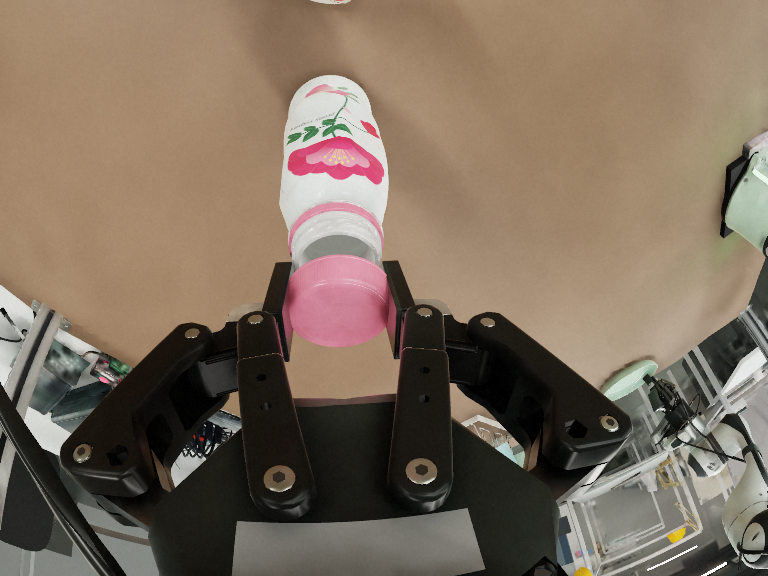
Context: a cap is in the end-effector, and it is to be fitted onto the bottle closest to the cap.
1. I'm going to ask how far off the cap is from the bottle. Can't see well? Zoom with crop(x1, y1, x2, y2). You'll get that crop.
crop(280, 180, 440, 340)
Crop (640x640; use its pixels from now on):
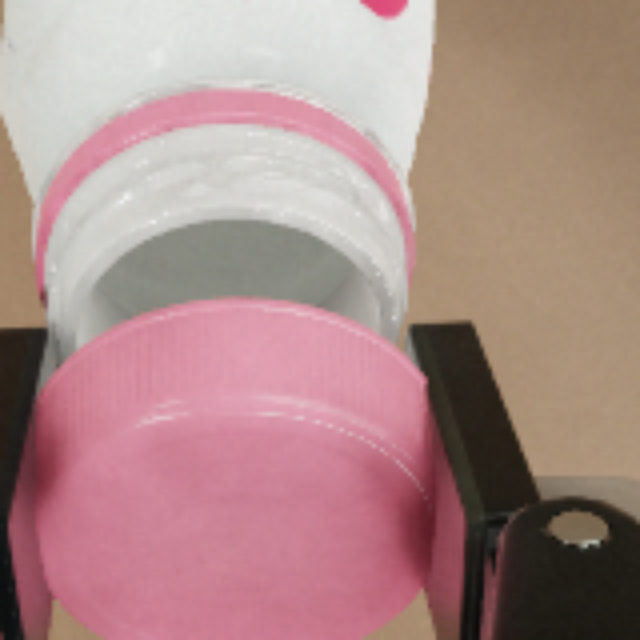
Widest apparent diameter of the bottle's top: 344 px
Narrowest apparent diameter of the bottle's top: 257 px
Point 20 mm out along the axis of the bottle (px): (240, 489)
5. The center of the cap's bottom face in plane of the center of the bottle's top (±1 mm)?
No
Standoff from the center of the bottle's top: 11 mm
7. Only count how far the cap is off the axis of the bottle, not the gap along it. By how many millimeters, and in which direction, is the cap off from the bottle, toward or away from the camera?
5 mm away from the camera
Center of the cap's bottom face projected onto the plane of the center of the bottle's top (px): (229, 378)
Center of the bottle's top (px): (230, 341)
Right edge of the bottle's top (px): (402, 330)
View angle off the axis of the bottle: 42 degrees
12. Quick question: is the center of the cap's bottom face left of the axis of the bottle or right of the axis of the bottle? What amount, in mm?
0 mm
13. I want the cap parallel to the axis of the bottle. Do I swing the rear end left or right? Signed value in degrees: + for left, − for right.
-1
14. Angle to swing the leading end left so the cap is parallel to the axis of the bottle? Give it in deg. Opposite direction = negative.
+1
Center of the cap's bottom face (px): (235, 458)
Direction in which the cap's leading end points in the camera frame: [-0.12, -0.71, 0.69]
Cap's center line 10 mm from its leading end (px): (238, 536)
